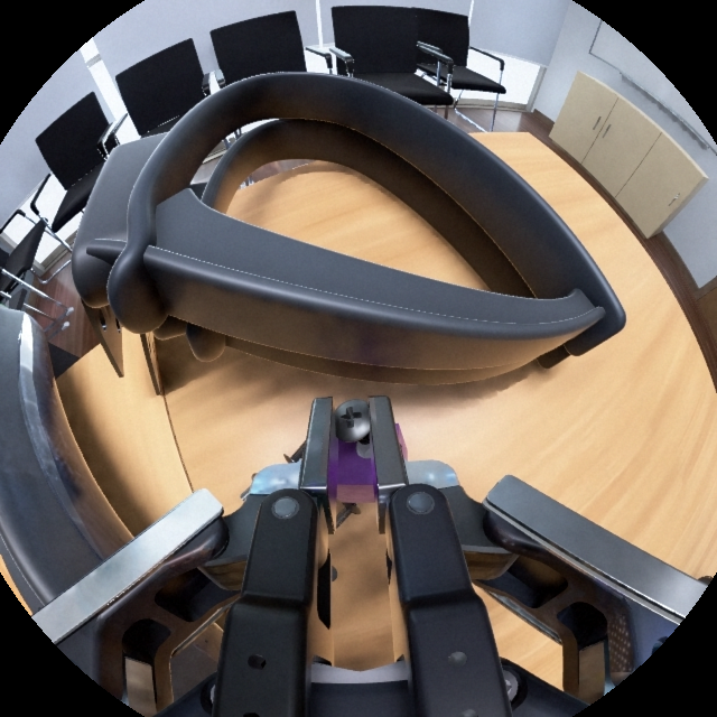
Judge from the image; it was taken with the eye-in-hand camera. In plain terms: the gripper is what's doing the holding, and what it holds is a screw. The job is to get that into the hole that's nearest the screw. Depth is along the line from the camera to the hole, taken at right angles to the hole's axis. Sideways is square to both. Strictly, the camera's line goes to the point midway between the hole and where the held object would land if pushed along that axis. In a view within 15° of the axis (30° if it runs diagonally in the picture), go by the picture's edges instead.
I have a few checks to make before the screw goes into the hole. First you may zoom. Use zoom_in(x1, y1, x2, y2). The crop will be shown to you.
zoom_in(300, 390, 420, 510)
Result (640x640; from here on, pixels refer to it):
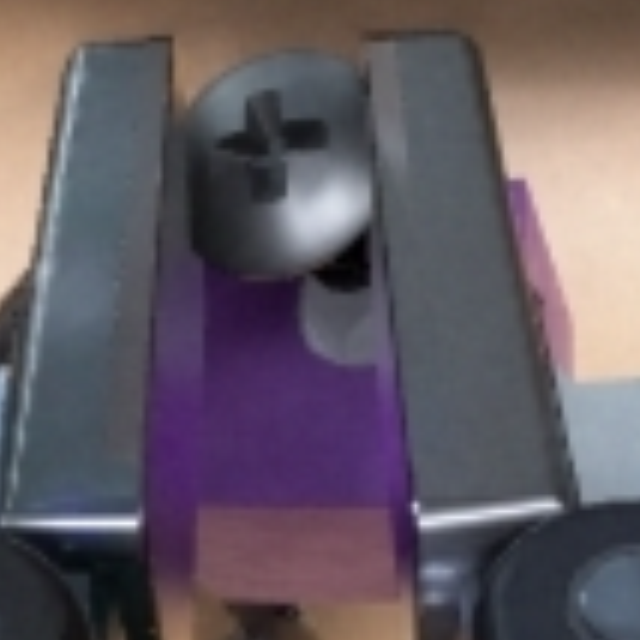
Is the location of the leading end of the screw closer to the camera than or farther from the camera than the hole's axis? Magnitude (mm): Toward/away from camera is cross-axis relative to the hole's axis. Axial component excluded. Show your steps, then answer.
Leading end at [356, 256], hole at [367, 301]
Gap along the axis ≈ 18.0 mm
Pushed straight in, it lands at [415, 363]
Its miss has a component of 77.5 px closer to the camera
Scale that way ≈ 10.9 px/mm
Offset = 77.5 / 10.9 = 7.1 mm
=> Closer, 7.1 mm
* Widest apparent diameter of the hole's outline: 134 px
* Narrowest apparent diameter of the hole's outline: 113 px
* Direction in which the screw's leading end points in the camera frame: [0.31, 0.58, 0.75]
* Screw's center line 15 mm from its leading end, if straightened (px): [293, 140]
